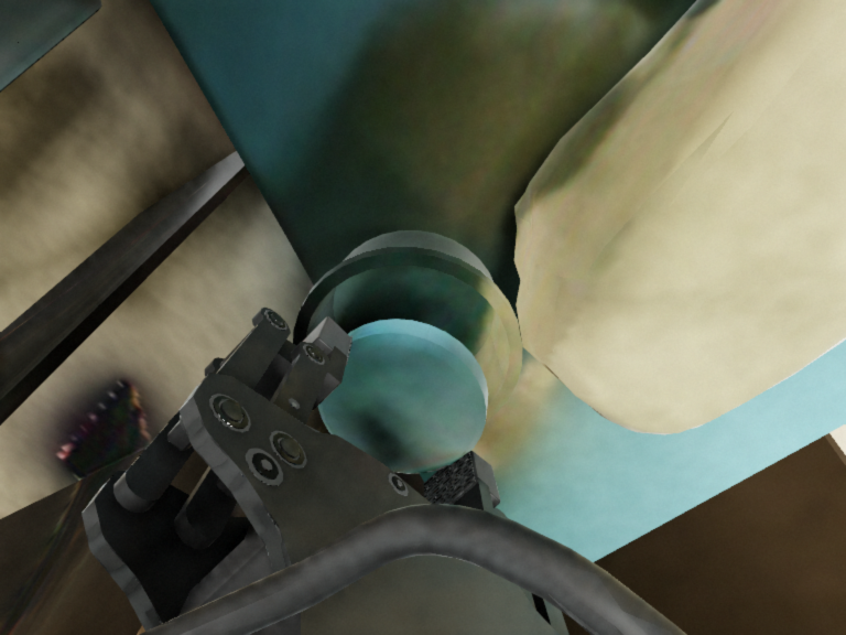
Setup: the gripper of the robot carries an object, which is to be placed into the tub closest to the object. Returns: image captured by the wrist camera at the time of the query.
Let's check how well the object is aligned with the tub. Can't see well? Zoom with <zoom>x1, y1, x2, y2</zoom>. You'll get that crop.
<zoom>190, 130, 610, 550</zoom>
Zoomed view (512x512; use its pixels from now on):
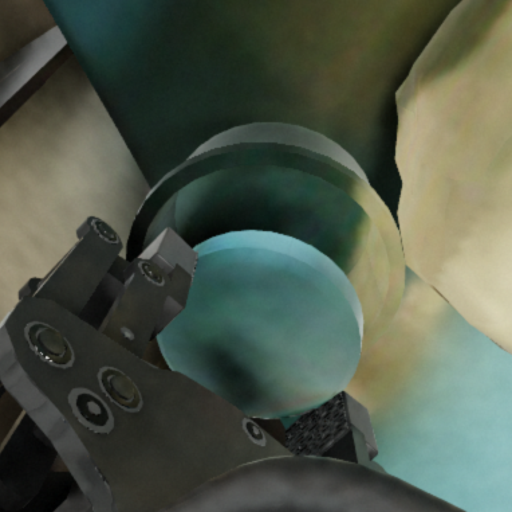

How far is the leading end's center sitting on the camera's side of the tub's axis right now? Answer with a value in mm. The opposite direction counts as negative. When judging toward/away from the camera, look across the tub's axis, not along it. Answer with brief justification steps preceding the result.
Leading end at [263, 313], tub at [264, 276]
Gap along the axis ≈ 28.5 mm
Pushed straight in, it lands at [272, 244]
Its miss has a component of 32.5 px closer to the camera
Scale that way ≈ 3.3 px/mm
Offset = 32.5 / 3.3 = 9.8 mm
=> 9.8

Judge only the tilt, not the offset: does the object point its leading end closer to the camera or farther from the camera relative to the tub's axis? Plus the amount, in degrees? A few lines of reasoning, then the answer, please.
Leading end at [263, 313]
10 mm back along its center line: [255, 341]
If it were straight, that would be at [260, 342]
The difference has a component of 0.7 px closer to the camera
At about 3.76 px/mm, that's 0.7 / 3.76 = 0.2 mm
Its tail end leans asin(0.2 / 10) = 1° that way, so its leading end points farther from the camera
=> Farther, 1 deg

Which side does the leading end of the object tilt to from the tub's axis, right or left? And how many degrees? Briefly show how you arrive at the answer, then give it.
Leading end at [263, 313]
10 mm back along its center line: [255, 341]
If it were straight, that would be at [260, 342]
The difference has a component of 5.0 px left
At about 4.8 px/mm, that's 5.0 / 4.8 = 1.0 mm
Its tail end leans asin(1.0 / 10) = 6° that way, so its leading end points right
=> Right, 6 deg

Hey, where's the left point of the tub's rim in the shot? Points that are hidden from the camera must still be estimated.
[140, 259]

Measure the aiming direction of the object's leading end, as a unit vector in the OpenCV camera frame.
[0.16, -0.48, 0.86]

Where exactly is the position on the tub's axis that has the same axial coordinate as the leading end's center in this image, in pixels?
[254, 347]
